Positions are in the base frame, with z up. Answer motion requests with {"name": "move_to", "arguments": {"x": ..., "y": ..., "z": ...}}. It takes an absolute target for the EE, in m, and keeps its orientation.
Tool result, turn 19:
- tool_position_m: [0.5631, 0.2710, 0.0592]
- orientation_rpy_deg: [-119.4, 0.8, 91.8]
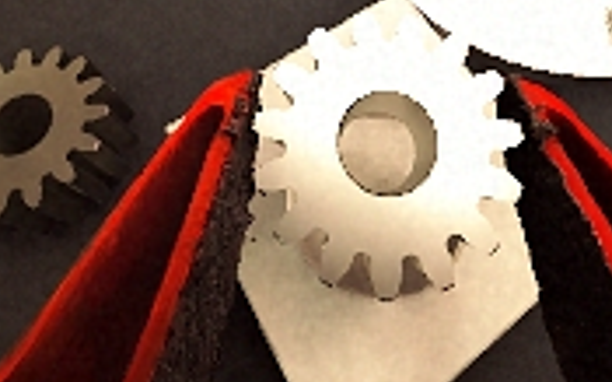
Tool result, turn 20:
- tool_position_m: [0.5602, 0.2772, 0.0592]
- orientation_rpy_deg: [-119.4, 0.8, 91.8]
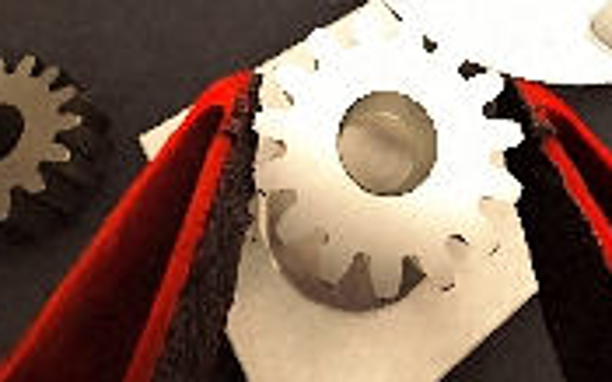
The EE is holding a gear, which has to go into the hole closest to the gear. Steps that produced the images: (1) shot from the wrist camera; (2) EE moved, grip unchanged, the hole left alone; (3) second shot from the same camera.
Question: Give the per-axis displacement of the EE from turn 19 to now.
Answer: [-0.0029, 0.0062, 0.0000]
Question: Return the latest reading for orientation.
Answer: [-119.4, 0.8, 91.8]
